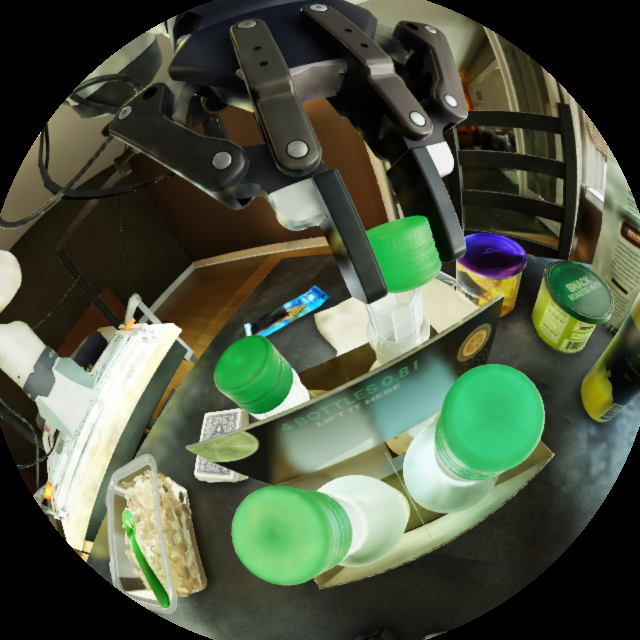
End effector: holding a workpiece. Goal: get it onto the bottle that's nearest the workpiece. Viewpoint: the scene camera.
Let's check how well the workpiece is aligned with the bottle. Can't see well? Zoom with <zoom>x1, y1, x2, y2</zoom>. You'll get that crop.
<zoom>340, 200, 500, 360</zoom>
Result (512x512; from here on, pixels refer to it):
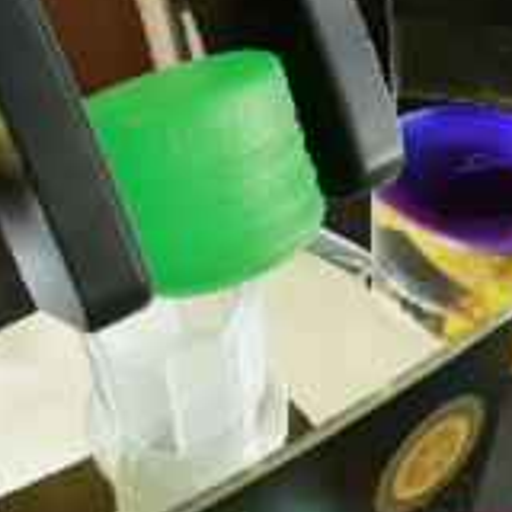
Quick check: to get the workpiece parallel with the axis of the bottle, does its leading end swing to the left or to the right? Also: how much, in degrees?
7 degrees left
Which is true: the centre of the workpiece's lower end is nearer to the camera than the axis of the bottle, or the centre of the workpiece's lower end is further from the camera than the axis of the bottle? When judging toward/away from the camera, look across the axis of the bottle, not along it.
Further
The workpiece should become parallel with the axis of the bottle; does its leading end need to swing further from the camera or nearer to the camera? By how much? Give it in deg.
16 degrees further
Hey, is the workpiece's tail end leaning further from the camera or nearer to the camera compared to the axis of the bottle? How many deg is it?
16 degrees further
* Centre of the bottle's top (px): [163, 299]
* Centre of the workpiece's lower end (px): [211, 247]
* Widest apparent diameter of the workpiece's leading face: 235 px
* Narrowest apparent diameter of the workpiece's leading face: 87 px
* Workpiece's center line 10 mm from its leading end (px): [182, 158]
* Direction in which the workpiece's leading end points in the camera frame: [0.41, 0.82, 0.39]
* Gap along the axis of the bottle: 3.6 mm
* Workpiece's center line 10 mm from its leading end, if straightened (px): [197, 165]
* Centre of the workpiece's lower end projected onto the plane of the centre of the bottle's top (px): [215, 273]
